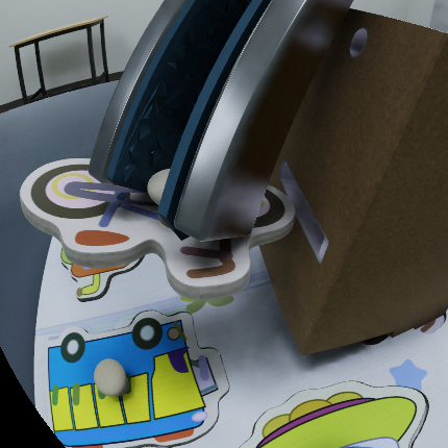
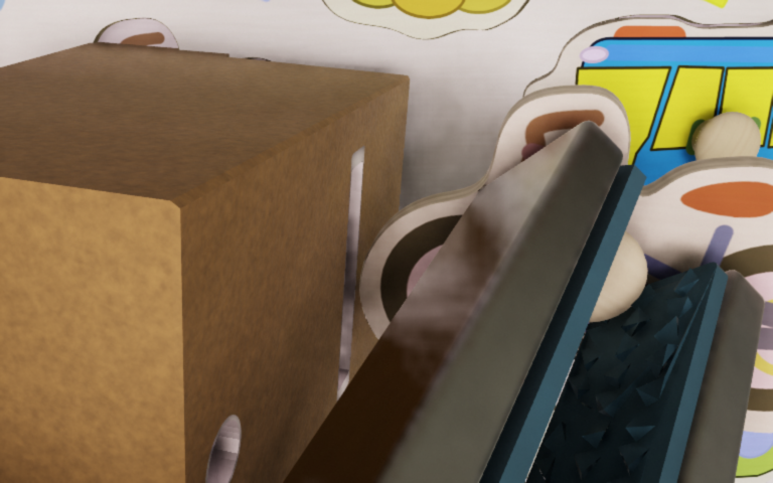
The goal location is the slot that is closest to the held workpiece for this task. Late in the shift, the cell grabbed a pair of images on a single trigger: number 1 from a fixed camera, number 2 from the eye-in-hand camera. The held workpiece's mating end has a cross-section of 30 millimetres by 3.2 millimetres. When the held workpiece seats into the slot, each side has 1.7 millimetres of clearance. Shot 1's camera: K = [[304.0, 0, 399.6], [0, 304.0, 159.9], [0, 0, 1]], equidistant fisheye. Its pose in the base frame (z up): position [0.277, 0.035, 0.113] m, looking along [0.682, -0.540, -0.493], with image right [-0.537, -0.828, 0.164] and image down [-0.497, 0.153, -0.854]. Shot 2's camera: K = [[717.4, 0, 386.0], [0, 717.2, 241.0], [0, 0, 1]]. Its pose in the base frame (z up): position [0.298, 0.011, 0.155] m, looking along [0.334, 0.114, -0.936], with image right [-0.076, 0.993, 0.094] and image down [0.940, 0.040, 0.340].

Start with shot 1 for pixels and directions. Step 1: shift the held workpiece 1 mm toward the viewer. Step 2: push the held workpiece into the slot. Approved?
No. Turn the held workpiece 9.4 degrees clockwise, as seen from its rear end. Then make that move, and push it straight in.
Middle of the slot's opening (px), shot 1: [298, 203]
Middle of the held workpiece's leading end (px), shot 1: [291, 207]
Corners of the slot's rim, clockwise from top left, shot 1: [285, 160], [325, 236], [317, 257], [280, 178]
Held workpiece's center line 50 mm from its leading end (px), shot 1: [101, 191]
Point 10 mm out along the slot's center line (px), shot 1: [262, 201]
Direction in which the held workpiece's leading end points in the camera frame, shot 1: [0.75, 0.11, 0.65]
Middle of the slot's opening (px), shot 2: [350, 279]
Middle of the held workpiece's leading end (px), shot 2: [361, 278]
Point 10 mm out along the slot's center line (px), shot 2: [419, 289]
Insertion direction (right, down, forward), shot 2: [-0.98, -0.14, 0.17]
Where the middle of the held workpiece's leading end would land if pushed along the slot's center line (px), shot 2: [353, 277]
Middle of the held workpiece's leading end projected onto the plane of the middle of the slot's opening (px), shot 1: [296, 207]
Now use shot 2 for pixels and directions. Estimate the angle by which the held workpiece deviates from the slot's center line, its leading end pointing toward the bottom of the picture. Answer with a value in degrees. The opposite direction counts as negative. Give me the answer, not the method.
-0.9
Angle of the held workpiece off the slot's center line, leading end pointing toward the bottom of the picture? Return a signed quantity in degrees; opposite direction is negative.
-0.9
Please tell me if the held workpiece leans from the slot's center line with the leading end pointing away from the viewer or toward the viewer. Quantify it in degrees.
Toward, 0.8 degrees
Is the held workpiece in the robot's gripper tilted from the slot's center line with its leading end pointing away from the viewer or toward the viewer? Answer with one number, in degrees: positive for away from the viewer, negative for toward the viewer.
-0.8
